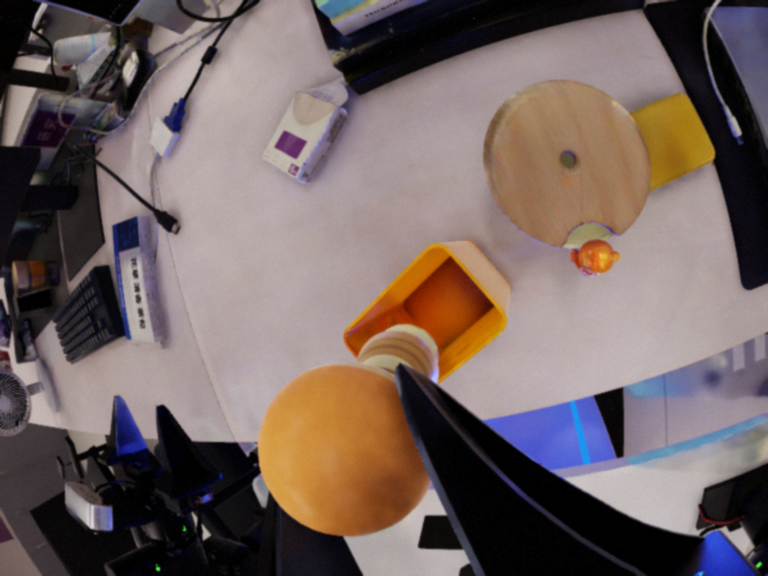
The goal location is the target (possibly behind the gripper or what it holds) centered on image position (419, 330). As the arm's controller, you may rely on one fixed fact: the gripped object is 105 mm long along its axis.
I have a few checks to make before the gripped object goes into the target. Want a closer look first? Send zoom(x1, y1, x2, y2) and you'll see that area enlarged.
zoom(170, 116, 630, 576)
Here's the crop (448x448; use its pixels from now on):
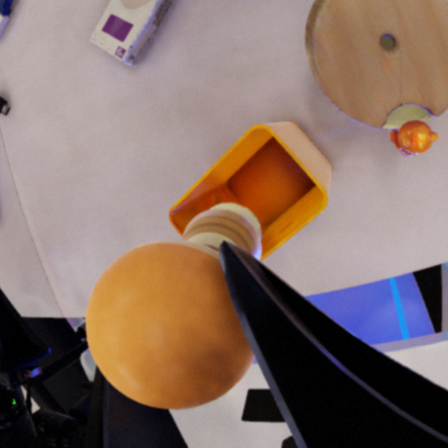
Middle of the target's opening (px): [242, 209]
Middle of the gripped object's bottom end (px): [229, 233]
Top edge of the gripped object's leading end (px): [230, 202]
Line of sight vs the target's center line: 22 deg
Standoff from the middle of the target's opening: 34.6 mm
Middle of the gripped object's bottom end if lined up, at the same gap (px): [223, 227]
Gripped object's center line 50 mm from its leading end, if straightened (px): [185, 277]
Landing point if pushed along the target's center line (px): [248, 213]

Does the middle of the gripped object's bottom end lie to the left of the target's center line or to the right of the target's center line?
Right

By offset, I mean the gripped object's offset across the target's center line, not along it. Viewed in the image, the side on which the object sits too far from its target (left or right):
Right

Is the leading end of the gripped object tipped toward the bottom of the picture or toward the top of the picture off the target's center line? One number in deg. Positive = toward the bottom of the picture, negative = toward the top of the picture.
2

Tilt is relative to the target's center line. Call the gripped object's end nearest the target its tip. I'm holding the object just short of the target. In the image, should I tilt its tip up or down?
Up

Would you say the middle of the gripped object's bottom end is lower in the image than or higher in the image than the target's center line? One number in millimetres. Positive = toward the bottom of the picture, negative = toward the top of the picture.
2.3

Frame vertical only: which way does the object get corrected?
Toward the top

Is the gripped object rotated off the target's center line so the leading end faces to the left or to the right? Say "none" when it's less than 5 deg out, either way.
Left

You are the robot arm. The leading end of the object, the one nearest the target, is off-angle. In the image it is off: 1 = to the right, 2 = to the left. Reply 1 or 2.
2
